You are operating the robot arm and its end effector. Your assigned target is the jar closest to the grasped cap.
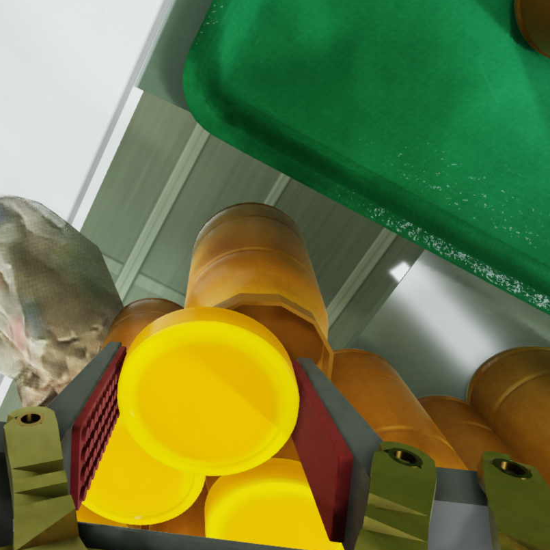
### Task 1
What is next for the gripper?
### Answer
Shift the grasped cap 18.3 mm right and 0.5 mm closer to the camera. Then slide it straight on.
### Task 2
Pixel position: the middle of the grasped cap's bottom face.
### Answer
(206, 384)
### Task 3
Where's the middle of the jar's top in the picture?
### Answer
(257, 367)
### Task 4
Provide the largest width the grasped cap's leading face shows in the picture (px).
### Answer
173
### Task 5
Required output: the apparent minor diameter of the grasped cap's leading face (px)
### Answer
146
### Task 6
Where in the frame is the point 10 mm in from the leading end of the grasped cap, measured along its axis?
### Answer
(206, 404)
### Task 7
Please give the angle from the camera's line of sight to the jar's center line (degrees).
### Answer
33
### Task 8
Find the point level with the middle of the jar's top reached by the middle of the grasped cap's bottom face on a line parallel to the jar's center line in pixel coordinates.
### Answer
(206, 371)
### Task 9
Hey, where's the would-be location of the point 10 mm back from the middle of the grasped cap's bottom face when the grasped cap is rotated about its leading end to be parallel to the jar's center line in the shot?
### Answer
(206, 403)
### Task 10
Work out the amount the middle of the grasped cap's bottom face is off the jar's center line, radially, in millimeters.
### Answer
18.3
